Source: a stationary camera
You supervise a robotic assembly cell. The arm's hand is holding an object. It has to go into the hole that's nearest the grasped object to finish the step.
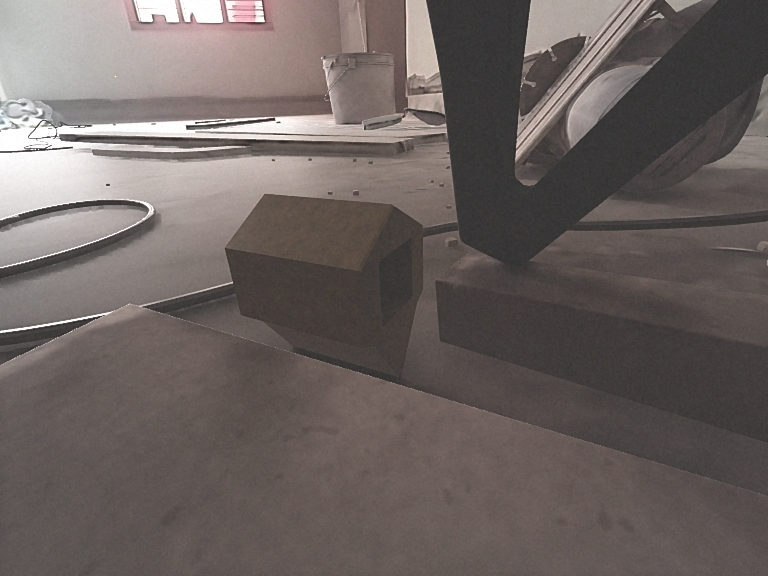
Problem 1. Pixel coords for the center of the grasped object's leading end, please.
x=453, y=295

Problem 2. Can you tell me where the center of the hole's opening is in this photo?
x=397, y=281

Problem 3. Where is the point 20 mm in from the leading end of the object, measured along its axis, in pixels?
x=543, y=315

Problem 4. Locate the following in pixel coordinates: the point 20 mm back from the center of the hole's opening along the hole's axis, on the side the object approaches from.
x=481, y=296

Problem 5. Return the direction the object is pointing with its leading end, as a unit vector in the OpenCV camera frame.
[-0.78, -0.19, 0.60]

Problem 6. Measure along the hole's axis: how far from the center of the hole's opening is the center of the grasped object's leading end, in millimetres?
13.2 mm

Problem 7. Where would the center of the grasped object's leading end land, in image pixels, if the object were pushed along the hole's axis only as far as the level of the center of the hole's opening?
x=401, y=285

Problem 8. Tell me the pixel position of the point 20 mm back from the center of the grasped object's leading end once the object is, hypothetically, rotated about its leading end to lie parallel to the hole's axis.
x=547, y=312

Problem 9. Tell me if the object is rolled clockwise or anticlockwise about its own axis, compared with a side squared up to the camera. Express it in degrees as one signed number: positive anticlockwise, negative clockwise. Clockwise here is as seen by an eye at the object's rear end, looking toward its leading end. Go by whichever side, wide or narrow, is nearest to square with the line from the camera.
+32

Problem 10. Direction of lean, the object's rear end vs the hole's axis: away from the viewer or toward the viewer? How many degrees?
11° toward

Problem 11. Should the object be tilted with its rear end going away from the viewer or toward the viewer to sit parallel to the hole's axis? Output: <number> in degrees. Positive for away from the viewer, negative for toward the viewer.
+11

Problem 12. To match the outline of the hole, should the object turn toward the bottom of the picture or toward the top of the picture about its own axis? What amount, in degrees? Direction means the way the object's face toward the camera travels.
2° up

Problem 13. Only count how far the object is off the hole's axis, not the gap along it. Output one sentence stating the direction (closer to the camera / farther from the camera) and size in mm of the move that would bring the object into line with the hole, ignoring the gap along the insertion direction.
Move it 3.0 mm closer to the camera.

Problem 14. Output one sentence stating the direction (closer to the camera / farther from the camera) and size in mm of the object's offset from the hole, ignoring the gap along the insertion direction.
The object is 3.0 mm farther from the camera.

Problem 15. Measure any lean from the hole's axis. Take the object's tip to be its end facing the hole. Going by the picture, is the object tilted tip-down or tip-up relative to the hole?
tip-up

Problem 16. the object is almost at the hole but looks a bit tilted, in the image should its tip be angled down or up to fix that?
its tip should be angled down.

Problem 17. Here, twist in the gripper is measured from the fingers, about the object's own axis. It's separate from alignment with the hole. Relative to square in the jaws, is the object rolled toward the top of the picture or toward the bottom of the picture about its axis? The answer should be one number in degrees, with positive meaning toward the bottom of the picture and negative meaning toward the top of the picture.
0
